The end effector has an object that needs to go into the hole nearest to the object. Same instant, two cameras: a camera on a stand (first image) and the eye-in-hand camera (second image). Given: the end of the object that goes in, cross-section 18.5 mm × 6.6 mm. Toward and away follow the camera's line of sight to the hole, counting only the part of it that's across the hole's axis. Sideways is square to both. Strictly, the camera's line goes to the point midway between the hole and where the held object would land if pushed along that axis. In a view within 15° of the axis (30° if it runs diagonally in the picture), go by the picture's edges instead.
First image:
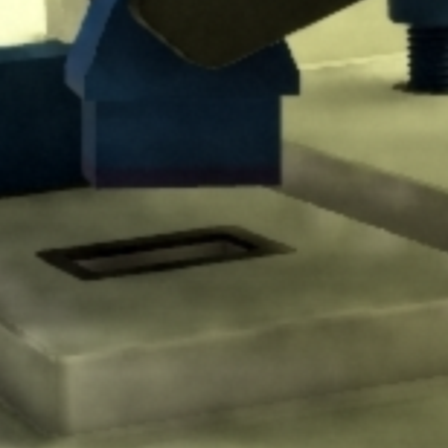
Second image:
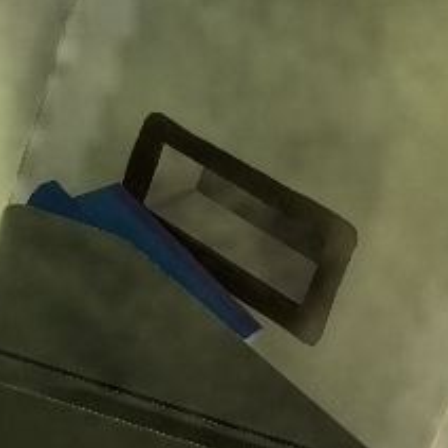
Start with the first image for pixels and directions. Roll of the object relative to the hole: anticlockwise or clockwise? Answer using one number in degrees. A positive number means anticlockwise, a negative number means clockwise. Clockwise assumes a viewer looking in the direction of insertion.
-15

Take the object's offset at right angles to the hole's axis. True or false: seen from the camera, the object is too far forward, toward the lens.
True

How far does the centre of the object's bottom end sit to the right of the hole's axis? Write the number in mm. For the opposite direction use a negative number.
2.2

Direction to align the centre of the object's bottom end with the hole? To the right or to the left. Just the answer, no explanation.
left

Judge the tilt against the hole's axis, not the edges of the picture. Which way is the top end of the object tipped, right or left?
It's tipped right.
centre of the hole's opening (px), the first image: [161, 251]
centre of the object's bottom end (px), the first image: [179, 179]
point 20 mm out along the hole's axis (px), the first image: [151, 67]
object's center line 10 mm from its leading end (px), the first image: [179, 85]
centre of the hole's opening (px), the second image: [228, 222]
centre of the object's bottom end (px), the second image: [170, 278]
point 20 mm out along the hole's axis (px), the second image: [104, 265]
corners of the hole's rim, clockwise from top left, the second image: [161, 140], [328, 239], [300, 311], [137, 207]
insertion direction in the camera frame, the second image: [0.60, -0.04, 0.80]
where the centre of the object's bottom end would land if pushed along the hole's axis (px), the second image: [219, 259]
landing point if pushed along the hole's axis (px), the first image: [184, 259]

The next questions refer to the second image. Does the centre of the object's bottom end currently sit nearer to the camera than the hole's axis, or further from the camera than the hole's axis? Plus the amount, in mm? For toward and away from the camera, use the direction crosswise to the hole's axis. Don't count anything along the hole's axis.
further, 2.3 mm

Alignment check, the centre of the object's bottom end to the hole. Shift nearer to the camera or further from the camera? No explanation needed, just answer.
nearer
